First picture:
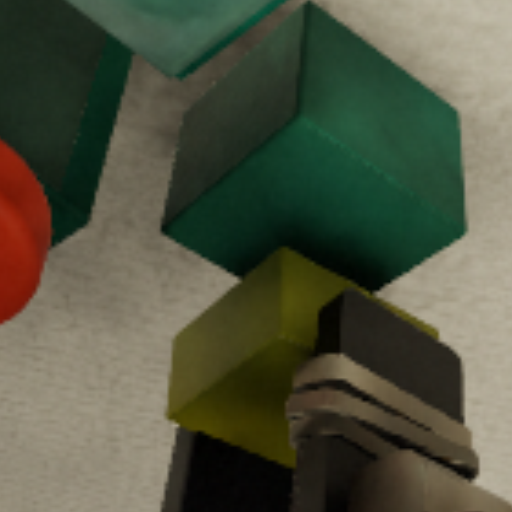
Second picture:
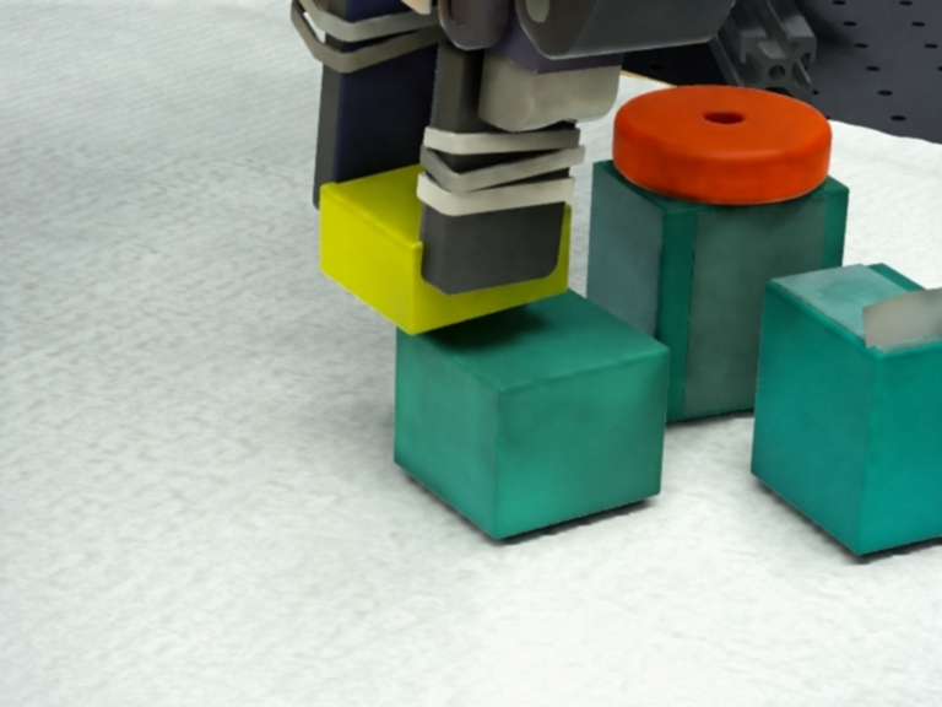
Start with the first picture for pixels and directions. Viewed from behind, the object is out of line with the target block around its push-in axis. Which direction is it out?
Counterclockwise
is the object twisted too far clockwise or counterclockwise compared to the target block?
counterclockwise
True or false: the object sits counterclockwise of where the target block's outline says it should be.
True.
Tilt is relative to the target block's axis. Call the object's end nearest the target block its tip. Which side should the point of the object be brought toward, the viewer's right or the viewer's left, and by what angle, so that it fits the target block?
The viewer's right, 3°
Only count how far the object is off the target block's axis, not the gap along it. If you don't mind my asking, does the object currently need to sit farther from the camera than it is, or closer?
closer
